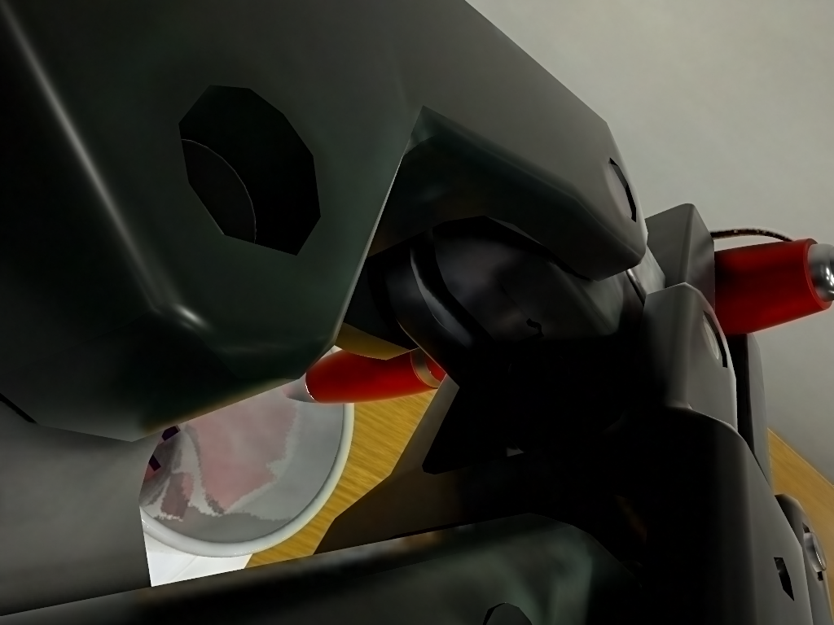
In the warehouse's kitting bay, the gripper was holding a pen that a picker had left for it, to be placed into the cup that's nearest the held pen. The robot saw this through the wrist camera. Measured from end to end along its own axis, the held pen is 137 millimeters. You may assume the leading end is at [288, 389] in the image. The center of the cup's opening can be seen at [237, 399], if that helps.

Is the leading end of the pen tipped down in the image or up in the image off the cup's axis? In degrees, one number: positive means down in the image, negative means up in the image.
-1
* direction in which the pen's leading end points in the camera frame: [-0.68, 0.19, 0.71]

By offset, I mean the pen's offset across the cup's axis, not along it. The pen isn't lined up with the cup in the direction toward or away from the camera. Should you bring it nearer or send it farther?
Farther

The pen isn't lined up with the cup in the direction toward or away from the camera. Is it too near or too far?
Too near
